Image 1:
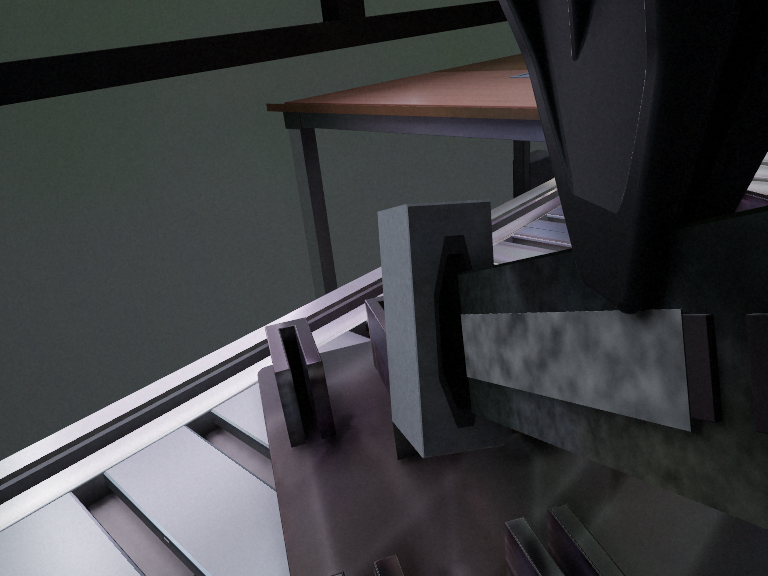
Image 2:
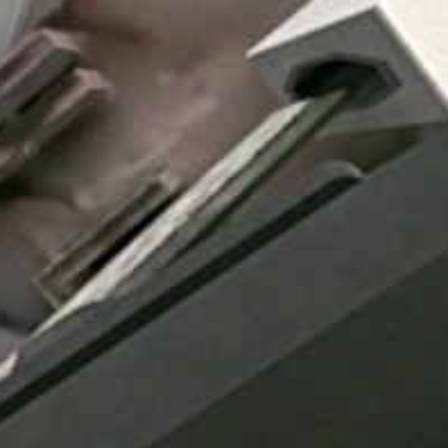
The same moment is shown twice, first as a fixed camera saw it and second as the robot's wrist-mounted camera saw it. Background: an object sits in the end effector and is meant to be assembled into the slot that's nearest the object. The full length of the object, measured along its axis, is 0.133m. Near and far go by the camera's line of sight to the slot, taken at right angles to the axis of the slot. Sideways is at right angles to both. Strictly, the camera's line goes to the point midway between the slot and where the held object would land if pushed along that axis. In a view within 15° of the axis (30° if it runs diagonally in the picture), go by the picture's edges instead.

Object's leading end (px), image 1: (467, 342)
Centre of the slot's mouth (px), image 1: (458, 332)
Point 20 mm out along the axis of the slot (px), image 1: (493, 346)
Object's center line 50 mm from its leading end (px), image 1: (596, 354)
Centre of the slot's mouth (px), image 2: (334, 85)
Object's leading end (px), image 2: (311, 104)
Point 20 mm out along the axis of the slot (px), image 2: (246, 159)
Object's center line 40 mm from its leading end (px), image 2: (143, 261)
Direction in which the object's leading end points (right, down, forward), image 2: [0.71, -0.64, 0.29]
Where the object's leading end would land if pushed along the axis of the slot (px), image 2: (331, 86)
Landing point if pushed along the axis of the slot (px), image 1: (460, 339)
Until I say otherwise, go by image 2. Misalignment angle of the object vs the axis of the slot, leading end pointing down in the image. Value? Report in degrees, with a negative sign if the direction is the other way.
-2.7
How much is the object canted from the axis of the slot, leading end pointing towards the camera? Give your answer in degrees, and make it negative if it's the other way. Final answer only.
-6.4
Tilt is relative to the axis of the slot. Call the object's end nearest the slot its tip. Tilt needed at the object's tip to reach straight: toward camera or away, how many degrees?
Toward, 6.4°
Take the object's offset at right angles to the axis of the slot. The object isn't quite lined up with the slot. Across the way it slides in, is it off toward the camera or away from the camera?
away
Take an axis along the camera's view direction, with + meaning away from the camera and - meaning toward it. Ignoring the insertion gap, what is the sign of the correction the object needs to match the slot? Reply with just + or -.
-
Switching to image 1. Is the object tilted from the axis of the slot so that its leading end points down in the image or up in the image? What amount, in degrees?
Down, 6.7°
